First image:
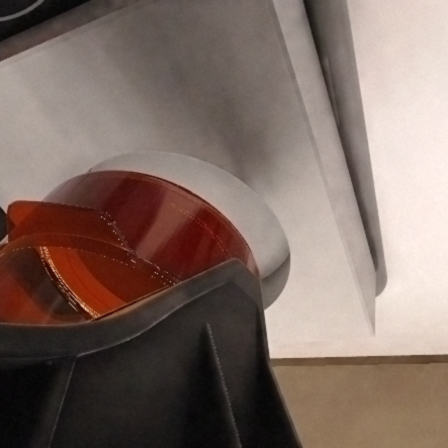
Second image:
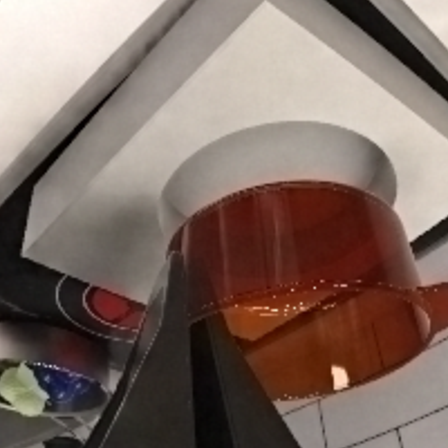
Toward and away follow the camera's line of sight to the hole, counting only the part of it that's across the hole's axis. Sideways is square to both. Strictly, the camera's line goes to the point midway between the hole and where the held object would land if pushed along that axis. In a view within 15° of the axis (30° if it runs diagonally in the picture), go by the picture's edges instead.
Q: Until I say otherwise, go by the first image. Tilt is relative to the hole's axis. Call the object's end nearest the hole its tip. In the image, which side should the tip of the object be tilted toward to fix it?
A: Left
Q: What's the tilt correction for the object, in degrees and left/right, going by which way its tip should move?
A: 2.5° left
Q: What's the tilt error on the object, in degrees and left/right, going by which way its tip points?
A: 2.5° right
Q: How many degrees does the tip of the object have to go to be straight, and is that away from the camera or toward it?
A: 1.6°, toward the camera
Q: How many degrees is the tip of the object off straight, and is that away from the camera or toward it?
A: 1.6°, away from the camera
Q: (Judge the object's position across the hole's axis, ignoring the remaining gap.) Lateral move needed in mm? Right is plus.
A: 6.6 mm
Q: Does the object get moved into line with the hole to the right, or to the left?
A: right
